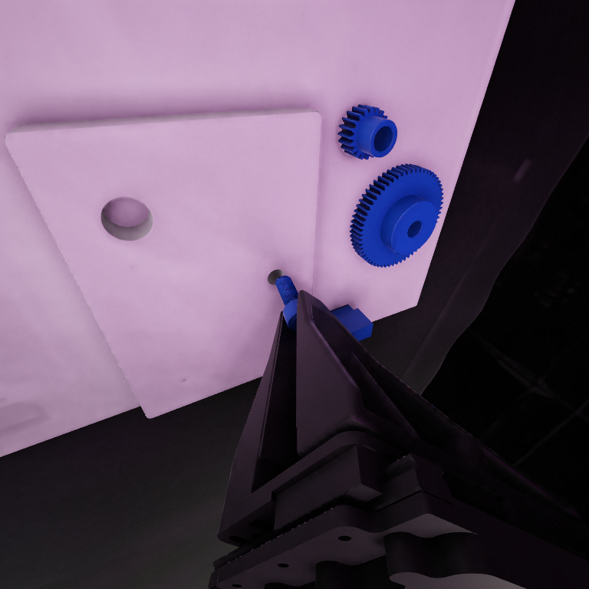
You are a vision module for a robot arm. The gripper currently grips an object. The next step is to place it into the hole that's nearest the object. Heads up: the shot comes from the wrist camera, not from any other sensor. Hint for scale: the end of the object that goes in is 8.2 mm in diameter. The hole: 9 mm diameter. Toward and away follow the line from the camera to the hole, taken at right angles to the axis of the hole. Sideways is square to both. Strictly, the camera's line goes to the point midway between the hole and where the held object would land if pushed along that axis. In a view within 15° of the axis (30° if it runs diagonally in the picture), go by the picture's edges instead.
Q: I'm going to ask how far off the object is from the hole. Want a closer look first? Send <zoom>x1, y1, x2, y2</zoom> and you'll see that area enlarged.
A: <zoom>230, 240, 330, 340</zoom>
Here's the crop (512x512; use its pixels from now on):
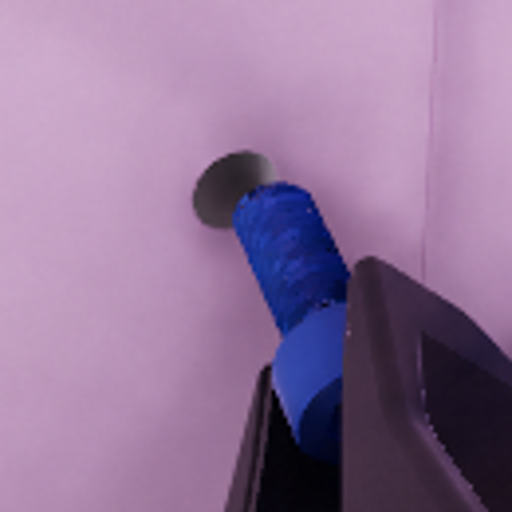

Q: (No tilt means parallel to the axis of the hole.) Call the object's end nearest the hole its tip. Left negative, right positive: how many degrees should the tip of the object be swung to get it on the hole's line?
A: -9.0°

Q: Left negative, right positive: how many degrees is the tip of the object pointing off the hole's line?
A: 9.0°

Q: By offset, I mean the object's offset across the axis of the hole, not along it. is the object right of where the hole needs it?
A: yes

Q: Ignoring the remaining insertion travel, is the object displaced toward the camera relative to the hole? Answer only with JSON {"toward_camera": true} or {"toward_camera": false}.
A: {"toward_camera": true}
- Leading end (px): [272, 211]
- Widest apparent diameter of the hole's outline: 88 px
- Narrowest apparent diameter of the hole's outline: 67 px
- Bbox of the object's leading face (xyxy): [232, 178, 312, 244]
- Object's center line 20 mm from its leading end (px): [337, 350]
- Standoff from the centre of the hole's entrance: 7 mm
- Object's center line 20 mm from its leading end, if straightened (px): [365, 329]
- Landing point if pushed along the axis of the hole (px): [243, 173]
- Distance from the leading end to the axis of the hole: 2 mm
